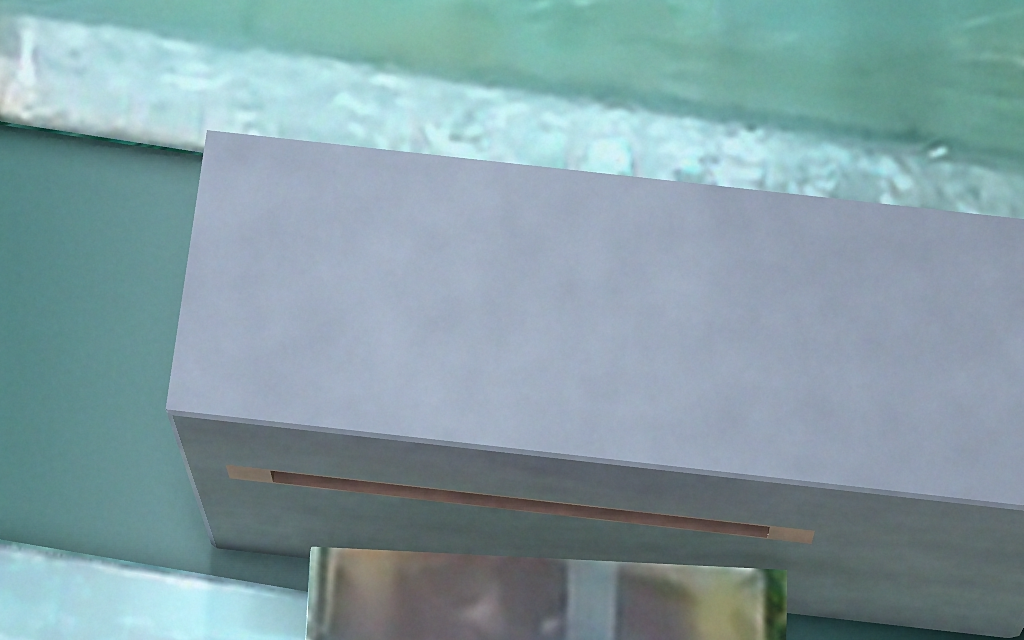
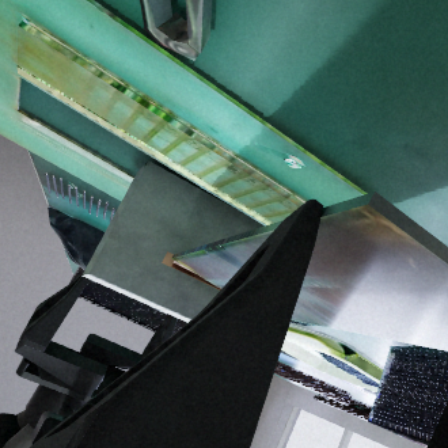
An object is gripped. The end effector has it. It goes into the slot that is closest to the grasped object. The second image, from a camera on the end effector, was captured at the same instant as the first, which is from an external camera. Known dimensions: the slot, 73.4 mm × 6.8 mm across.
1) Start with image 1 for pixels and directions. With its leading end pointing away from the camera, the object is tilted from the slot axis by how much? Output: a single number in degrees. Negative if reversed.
3

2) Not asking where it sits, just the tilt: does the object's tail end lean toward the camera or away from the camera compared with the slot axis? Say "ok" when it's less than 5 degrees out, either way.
ok

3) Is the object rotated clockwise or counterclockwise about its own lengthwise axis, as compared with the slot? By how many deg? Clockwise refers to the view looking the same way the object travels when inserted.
7 degrees clockwise

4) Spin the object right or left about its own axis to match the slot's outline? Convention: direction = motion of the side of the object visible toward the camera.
left

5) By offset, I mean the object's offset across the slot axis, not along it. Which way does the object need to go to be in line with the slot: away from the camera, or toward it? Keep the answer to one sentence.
It needs to go away from the camera.

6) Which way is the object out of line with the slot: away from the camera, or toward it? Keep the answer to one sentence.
It is out of line toward the camera.

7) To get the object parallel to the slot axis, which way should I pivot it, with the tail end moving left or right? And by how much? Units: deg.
4 degrees left
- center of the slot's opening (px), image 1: [519, 504]
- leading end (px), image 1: [549, 556]
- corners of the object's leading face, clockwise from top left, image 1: [312, 537], [787, 570], [783, 575], [310, 543]
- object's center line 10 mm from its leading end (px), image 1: [547, 623]
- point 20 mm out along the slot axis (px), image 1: [503, 637]
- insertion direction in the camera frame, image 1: [0.12, -0.95, 0.29]
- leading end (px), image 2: [218, 285]
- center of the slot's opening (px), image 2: [223, 285]
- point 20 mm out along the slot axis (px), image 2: [233, 285]
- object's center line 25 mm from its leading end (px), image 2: [227, 285]
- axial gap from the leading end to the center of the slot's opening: 8 mm
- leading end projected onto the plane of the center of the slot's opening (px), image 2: [214, 285]
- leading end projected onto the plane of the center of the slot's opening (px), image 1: [555, 504]

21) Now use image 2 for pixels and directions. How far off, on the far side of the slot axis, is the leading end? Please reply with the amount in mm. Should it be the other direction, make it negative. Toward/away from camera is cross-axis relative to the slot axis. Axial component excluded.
-6

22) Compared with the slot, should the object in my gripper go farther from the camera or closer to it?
It should go farther from the camera.

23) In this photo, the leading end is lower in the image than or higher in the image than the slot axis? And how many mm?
0 mm
